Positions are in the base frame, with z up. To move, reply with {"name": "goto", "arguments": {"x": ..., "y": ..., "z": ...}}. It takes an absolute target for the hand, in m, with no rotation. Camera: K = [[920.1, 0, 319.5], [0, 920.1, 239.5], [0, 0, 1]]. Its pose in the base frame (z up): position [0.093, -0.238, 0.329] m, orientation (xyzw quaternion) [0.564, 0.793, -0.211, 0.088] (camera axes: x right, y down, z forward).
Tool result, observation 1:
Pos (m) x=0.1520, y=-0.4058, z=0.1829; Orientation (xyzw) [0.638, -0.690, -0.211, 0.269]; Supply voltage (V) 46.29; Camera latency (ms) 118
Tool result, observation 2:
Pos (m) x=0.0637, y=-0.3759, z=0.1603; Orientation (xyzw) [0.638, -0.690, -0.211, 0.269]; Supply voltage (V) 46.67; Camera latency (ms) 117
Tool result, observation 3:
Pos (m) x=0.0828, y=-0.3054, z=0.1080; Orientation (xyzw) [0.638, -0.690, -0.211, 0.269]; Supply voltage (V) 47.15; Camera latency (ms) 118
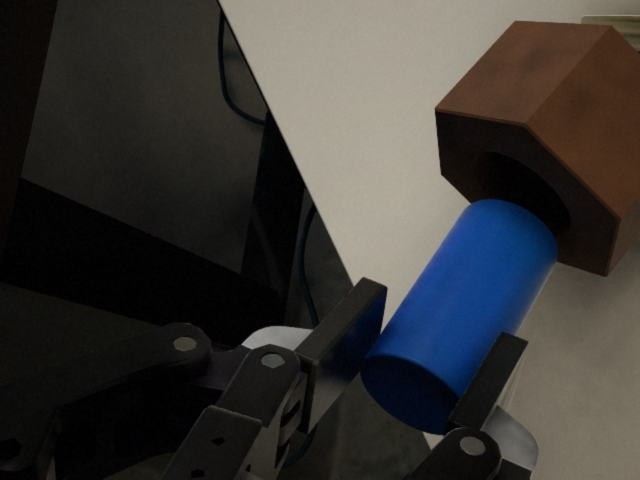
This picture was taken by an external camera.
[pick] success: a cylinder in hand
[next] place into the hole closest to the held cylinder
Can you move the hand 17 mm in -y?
{"name": "goto", "arguments": {"x": 0.0828, "y": -0.3224, "z": 0.1080}}

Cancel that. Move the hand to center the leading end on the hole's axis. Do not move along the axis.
{"name": "goto", "arguments": {"x": 0.0792, "y": -0.3067, "z": 0.1176}}
